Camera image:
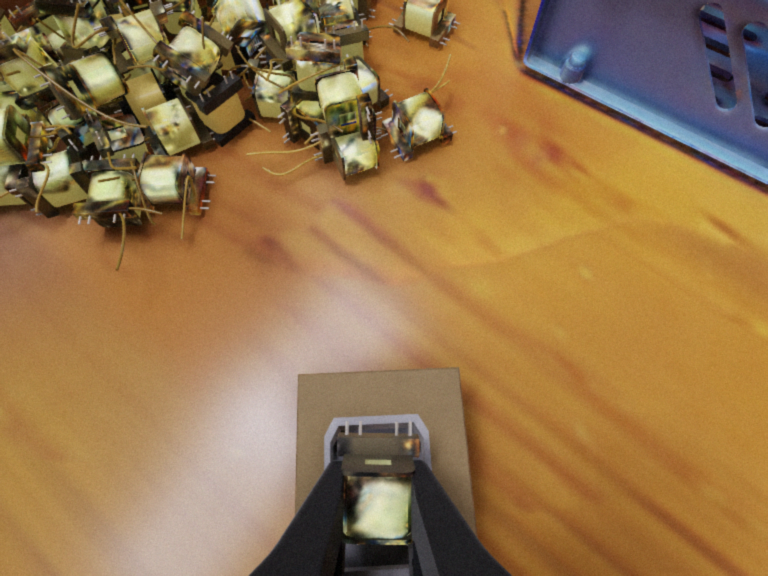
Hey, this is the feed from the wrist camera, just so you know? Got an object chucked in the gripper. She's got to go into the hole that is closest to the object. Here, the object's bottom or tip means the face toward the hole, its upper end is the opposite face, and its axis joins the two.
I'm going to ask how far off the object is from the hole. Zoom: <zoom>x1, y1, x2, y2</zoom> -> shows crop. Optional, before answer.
<zoom>210, 256, 530, 576</zoom>
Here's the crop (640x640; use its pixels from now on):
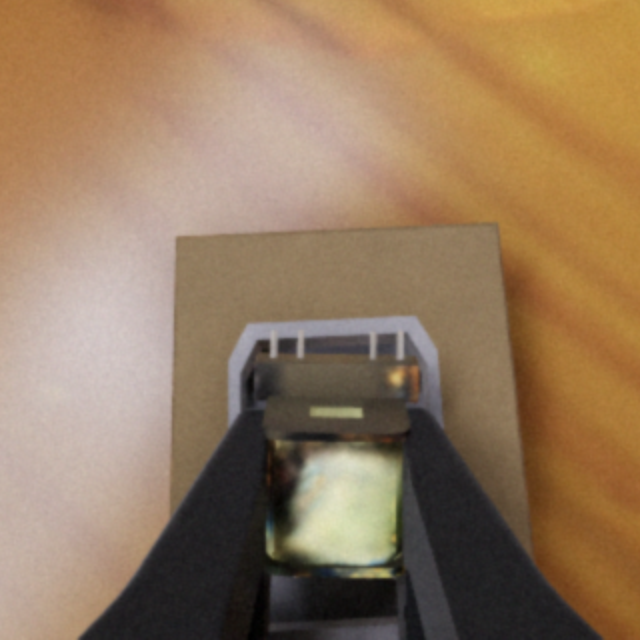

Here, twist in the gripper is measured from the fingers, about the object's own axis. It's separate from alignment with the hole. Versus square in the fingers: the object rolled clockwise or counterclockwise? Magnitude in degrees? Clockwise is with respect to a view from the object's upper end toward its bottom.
clockwise, 1 degree

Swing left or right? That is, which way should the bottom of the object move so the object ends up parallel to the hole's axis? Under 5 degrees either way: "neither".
neither

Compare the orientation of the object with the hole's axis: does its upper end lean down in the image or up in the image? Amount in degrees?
down, 23 degrees

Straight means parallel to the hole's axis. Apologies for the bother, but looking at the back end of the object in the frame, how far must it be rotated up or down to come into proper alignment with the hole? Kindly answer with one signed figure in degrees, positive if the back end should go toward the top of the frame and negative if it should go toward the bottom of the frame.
+23°

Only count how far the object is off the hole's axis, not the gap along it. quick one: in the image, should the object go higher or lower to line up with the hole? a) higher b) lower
b

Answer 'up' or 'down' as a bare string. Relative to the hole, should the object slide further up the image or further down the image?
down

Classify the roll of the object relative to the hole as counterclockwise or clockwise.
clockwise

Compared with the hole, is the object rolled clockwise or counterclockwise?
clockwise

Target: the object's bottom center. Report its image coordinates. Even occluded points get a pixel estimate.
x=335, y=447

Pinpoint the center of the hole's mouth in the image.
x=338, y=473

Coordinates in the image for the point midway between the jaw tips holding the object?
x=334, y=454

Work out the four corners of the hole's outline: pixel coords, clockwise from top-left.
x=240, y=340, x=424, y=331, x=446, y=621, x=241, y=633

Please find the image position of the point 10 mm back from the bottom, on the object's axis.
x=335, y=485

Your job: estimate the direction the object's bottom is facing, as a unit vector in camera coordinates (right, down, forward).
[-0.01, 0.01, 1.00]

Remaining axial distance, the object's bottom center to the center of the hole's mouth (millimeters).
Unclear when looking along the axis: roughly 6 to 20 mm. A side view would help.

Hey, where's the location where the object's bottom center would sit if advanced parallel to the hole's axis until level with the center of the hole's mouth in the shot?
x=335, y=451

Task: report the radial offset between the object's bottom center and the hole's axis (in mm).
2 mm
